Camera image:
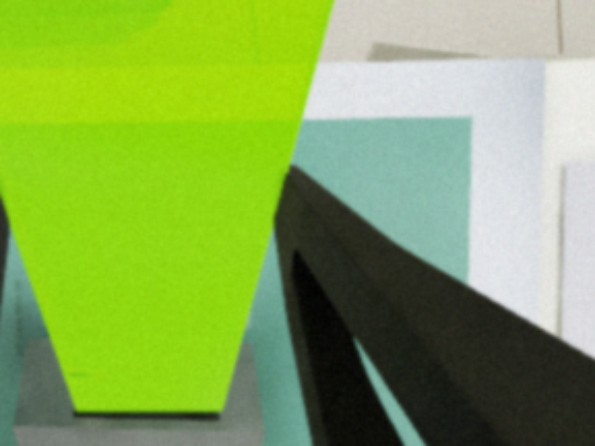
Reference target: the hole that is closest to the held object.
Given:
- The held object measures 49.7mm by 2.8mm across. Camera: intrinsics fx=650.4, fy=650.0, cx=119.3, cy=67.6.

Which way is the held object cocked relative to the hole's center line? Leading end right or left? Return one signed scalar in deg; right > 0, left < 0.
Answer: 0.6
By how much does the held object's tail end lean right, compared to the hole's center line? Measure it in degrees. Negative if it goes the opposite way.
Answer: -0.6
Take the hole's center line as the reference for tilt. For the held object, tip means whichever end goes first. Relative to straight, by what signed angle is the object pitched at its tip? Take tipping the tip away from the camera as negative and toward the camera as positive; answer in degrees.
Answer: -13.1°
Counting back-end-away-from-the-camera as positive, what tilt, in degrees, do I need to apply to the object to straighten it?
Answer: 13.1 degrees
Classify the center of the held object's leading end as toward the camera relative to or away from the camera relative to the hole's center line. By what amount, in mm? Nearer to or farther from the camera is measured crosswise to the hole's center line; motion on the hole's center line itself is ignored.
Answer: 0.6 mm away
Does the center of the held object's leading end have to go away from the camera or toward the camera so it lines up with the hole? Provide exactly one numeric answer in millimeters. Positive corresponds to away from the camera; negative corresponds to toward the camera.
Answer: -0.6
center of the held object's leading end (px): (148, 407)
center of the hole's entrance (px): (145, 414)
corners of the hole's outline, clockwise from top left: (73, 407), (218, 410), (219, 420), (72, 417)
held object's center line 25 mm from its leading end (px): (148, 385)
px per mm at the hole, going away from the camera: 2.9
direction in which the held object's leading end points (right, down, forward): [0.05, 0.66, 0.75]
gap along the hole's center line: 3.4 mm
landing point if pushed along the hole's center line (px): (149, 412)
